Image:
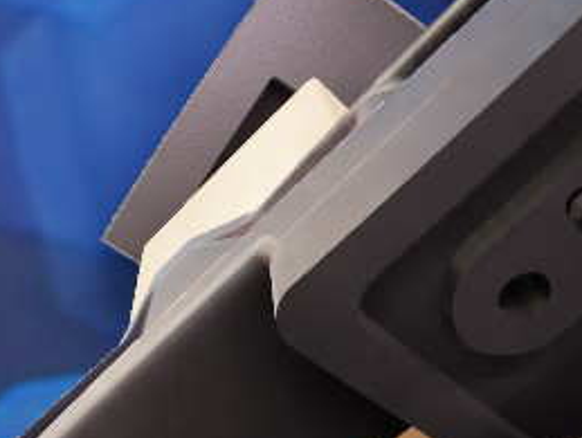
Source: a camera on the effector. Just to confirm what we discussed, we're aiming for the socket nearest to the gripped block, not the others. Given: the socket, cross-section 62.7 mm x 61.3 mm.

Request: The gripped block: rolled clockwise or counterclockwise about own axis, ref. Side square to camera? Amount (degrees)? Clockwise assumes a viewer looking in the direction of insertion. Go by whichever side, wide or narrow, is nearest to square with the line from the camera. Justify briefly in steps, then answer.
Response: Across its leading end, its midline runs from (228, 311) to (396, 156)
Square to the camera, that would run from (194, 266) to (423, 208)
So it's rolled about 32° counterclockwise
Answer: counterclockwise, 32°
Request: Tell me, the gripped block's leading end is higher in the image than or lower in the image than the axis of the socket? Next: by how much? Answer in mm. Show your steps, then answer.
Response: Leading end at (309, 237), socket at (297, 210)
Gap along the axis ≈ 47.2 mm
Pushed straight in, it lands at (287, 200)
Its miss has a component of 9.9 px up in the image
Scale that way ≈ 3.05 px/mm
Offset = 9.9 / 3.05 = 3.2 mm
Answer: higher, 3.2 mm
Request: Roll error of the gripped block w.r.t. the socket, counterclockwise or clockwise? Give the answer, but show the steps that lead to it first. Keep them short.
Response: Across its leading end, its midline runs from (228, 311) to (396, 156)
Matched to the socket, that would run from (243, 320) to (382, 144)
So it's rolled about 9° clockwise
Answer: clockwise
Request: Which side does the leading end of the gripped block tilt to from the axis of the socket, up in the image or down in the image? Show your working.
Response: Leading end at (309, 237)
10 mm back along its center line: (314, 257)
If it were straight, that would be at (315, 248)
The difference has a component of 9.7 px down in the image
At about 4.04 px/mm, that's 9.7 / 4.04 = 2.4 mm
Its back end leans asin(2.4 / 10) = 14° that way, so its leading end points up in the image
Answer: up
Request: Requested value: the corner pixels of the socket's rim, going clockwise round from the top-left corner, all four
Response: (273, 75), (426, 181), (320, 333), (164, 240)
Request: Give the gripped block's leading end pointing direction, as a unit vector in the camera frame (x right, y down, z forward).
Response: [-0.12, -0.43, 0.89]
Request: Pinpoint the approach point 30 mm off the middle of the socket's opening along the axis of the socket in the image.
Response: (311, 233)
